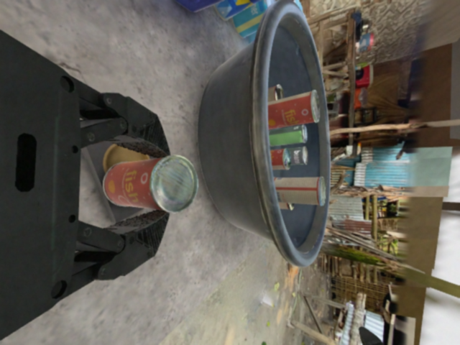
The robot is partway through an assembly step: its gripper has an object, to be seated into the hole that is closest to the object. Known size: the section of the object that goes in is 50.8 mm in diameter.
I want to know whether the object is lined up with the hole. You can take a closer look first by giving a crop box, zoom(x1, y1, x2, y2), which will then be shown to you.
zoom(70, 100, 220, 250)
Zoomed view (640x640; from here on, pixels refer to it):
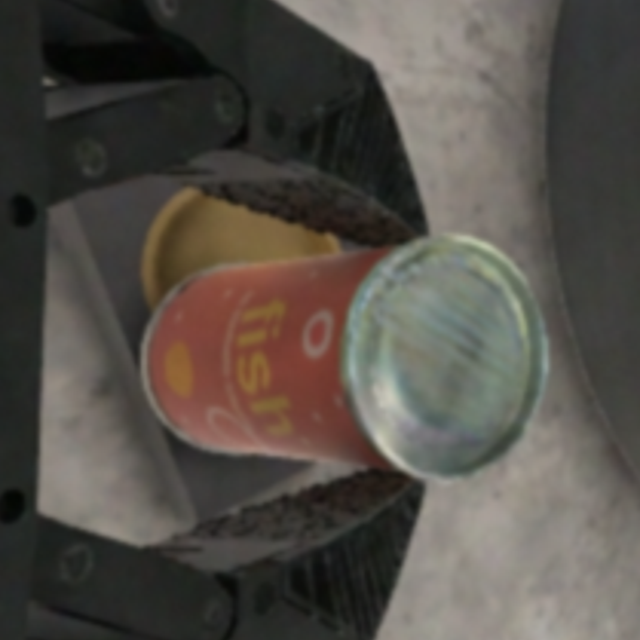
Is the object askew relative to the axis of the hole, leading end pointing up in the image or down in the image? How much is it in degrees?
0°
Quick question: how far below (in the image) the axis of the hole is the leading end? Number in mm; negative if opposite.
22.8
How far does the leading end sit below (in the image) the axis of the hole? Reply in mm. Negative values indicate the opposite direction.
22.8
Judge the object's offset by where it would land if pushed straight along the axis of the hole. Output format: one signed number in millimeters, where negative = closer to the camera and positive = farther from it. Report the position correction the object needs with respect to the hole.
7.8
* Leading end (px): (245,357)
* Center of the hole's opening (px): (253,274)
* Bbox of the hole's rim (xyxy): [154, 182, 337, 366]
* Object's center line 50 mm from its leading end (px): (353,357)
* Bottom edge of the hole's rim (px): (258,366)
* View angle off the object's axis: 27°
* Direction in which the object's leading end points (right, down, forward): [-0.81, 0.04, 0.58]
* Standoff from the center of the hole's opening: 7.8 mm
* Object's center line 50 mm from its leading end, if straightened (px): (355,358)
